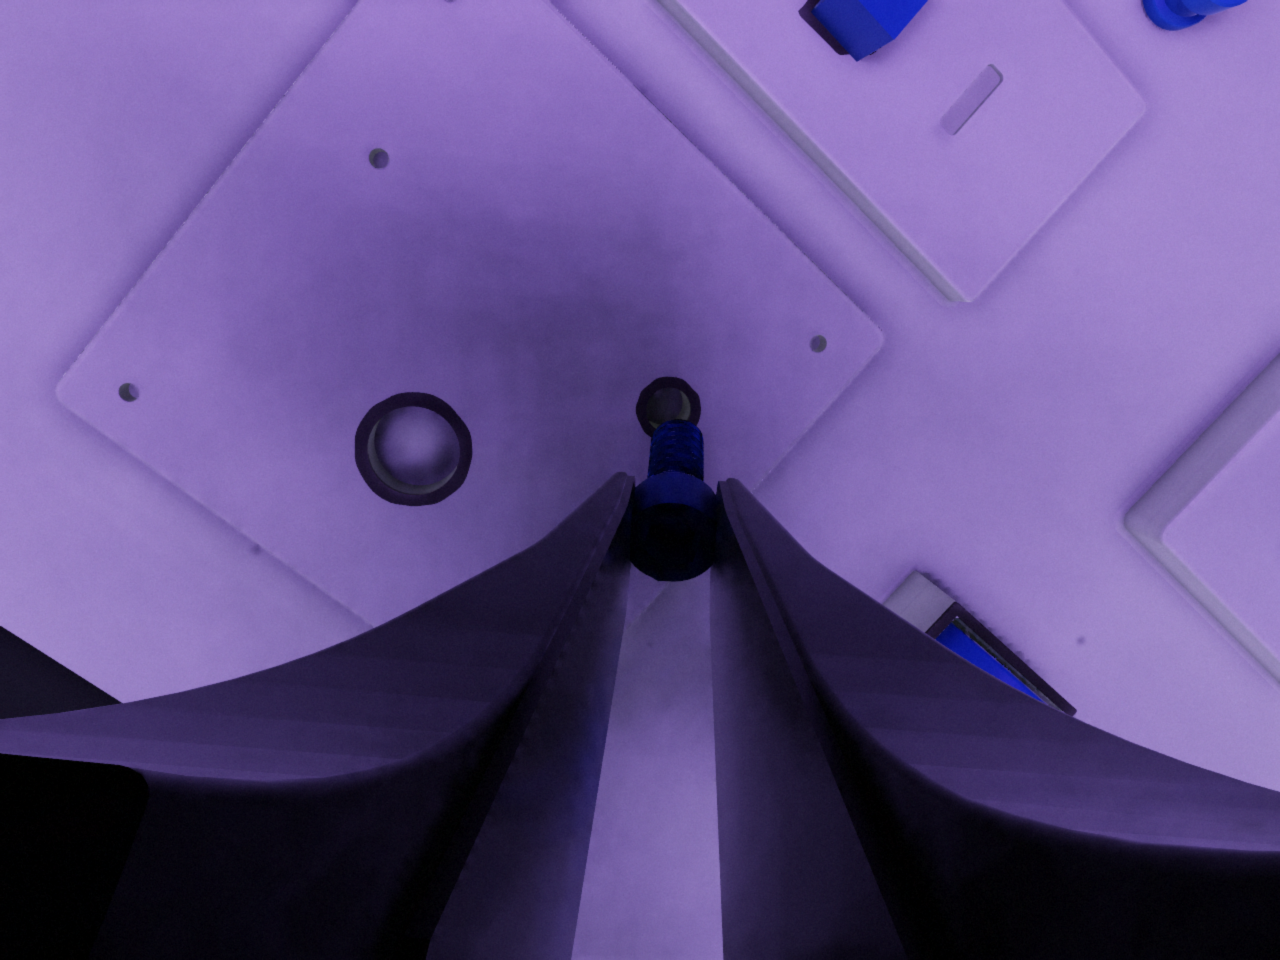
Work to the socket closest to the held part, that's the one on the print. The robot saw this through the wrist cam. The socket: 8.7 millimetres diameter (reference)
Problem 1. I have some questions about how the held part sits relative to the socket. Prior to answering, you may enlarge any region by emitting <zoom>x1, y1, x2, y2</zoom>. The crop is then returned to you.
<zoom>560, 360, 770, 570</zoom>
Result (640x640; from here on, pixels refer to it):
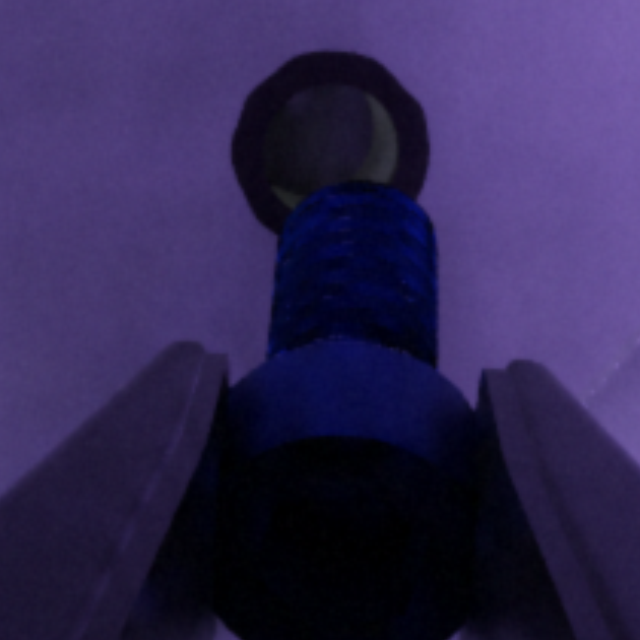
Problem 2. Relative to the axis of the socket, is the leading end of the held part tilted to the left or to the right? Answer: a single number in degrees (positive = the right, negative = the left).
10
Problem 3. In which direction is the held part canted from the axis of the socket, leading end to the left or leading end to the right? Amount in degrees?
right, 10°
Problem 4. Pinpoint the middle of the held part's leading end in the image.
(357, 245)
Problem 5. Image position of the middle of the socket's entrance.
(331, 152)
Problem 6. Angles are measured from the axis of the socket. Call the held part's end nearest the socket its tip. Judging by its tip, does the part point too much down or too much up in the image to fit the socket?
up
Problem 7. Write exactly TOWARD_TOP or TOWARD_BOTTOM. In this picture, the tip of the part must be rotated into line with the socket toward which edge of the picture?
TOWARD_BOTTOM
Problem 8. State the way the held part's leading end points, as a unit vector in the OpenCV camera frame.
[0.06, -0.52, 0.85]
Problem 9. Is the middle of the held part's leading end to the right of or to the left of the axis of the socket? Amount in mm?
left, 3.6 mm
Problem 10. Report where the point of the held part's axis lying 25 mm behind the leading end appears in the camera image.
(342, 518)
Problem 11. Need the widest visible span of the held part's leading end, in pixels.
160 px
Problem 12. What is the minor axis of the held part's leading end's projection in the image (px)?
140 px
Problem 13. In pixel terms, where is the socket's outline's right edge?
(400, 151)
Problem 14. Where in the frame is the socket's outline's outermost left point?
(262, 154)
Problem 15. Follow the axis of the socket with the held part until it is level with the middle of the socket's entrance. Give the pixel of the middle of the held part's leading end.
(275, 151)
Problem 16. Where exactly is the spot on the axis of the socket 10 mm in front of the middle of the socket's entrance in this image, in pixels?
(356, 178)
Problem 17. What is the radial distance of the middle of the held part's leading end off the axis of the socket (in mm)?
3.6 mm
